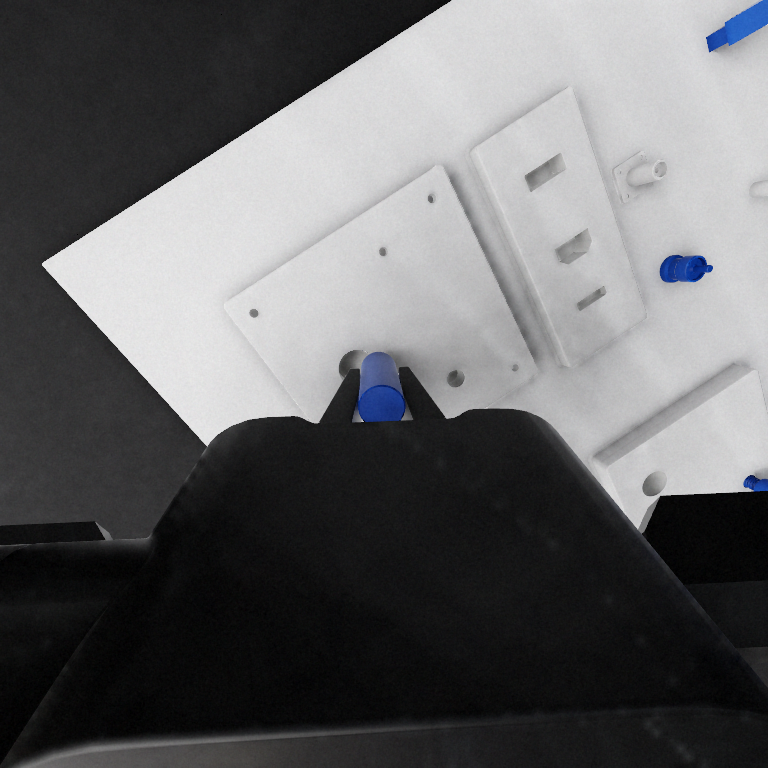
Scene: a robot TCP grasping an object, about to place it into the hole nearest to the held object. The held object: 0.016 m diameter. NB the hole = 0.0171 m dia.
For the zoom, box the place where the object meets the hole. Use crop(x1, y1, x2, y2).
crop(300, 310, 460, 470)
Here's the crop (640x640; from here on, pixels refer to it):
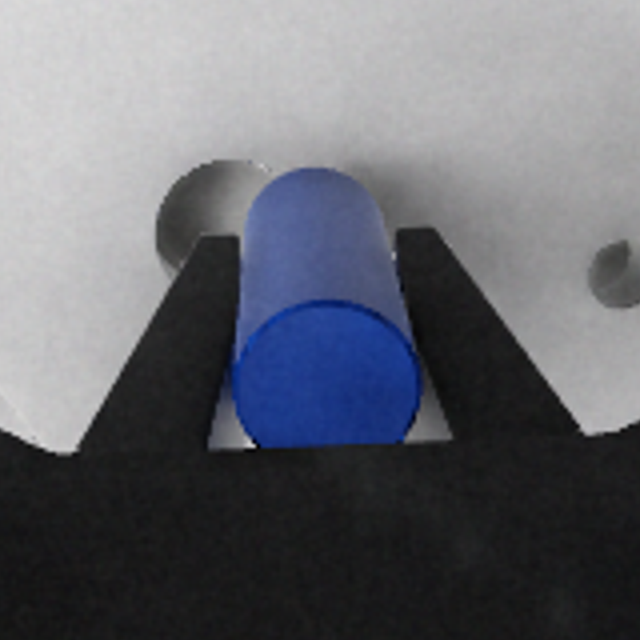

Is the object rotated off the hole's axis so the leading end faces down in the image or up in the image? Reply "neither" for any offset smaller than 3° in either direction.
neither

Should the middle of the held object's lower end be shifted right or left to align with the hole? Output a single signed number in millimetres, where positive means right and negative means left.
-9.1

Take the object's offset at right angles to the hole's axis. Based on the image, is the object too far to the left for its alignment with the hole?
No

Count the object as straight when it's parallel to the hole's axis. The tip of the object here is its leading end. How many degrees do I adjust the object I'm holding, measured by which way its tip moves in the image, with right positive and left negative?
-9.2°

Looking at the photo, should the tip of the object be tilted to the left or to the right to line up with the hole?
To the left.
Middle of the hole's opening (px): [230, 232]
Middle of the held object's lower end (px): [314, 234]
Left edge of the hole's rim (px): [155, 236]
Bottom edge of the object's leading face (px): [314, 300]
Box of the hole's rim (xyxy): [156, 160, 301, 303]
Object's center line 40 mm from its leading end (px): [324, 354]
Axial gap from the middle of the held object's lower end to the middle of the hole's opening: 4.7 mm
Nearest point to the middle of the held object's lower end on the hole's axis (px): [235, 242]
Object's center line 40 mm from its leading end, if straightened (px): [395, 341]
